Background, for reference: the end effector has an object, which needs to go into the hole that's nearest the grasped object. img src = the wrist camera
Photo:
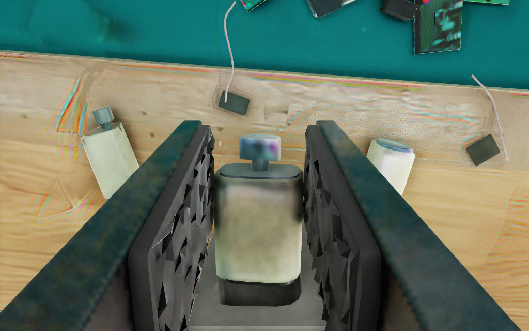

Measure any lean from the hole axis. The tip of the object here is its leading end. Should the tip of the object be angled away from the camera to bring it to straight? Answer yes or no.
yes

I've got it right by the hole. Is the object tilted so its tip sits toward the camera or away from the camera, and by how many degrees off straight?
Tip toward the camera, 4.4°

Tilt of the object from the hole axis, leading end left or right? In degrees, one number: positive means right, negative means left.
-3.6

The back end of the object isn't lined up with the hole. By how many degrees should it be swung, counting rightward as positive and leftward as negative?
-3.6°
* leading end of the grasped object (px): (258, 274)
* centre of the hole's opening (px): (258, 287)
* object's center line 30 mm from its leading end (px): (259, 152)
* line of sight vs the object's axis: 59.8 degrees
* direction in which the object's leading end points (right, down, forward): [-0.01, 0.97, 0.26]
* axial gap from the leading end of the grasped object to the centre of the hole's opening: 3.5 mm
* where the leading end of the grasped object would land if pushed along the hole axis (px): (259, 286)
